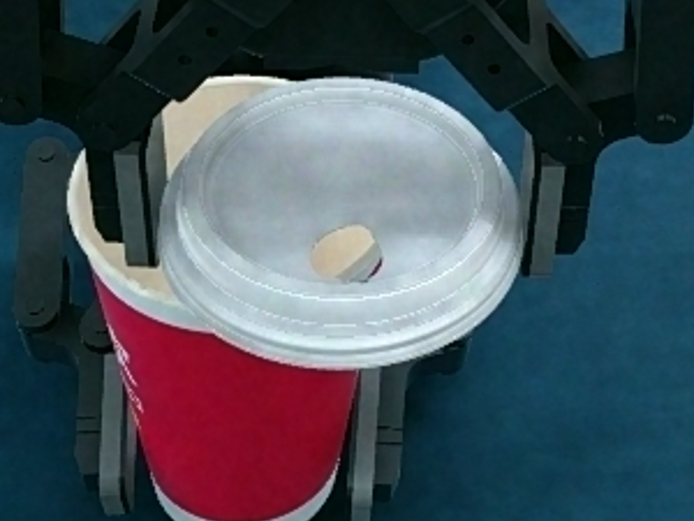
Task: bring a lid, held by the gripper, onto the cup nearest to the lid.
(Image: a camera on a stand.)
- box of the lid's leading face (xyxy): [157, 106, 522, 369]
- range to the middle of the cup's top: 36.5 cm
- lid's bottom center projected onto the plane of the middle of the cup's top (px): (341, 241)
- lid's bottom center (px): (342, 225)
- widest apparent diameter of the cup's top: 338 px
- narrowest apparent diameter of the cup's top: 235 px
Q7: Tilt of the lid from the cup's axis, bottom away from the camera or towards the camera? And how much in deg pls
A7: towards, 1°
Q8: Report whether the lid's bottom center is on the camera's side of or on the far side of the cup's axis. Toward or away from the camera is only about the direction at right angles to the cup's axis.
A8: camera's side
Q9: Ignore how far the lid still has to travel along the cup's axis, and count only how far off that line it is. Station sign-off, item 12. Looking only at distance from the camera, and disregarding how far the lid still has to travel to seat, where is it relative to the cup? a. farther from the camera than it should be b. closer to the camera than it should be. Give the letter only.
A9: b
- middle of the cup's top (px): (238, 181)
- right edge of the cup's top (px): (405, 180)
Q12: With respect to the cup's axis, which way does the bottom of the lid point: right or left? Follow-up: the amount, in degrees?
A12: right, 1°
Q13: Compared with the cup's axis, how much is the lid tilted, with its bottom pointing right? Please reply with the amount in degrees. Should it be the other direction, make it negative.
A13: 1
